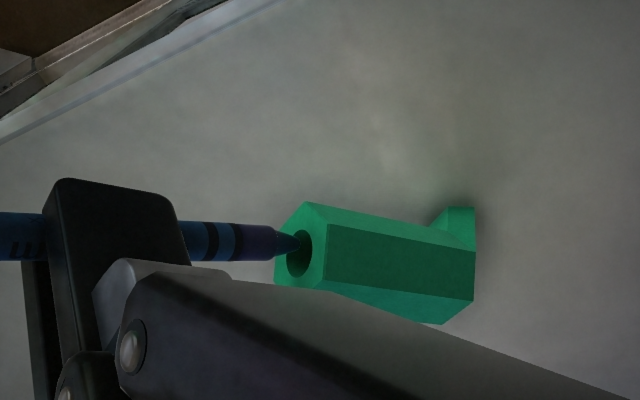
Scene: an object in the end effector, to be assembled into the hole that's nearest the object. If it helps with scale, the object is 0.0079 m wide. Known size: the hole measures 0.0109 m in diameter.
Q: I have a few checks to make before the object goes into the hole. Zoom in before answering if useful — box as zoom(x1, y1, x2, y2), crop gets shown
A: zoom(160, 160, 350, 350)
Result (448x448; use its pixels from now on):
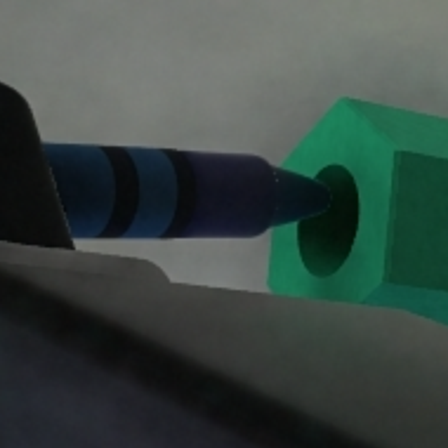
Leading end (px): x=326, y=197
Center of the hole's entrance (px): x=327, y=220
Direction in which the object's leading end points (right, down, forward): [0.73, 0.06, 0.69]
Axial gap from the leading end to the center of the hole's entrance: 1 mm
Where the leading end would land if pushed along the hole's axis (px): x=332, y=198
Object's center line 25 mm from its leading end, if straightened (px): x=84, y=156
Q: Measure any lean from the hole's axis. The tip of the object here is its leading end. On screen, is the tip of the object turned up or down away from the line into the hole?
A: up
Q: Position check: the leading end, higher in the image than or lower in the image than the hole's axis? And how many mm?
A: Higher, 2 mm
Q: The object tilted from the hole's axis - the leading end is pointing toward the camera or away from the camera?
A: Away
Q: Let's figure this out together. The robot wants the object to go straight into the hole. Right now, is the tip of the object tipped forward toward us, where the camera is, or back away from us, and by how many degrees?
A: Back away from us, 11 degrees.
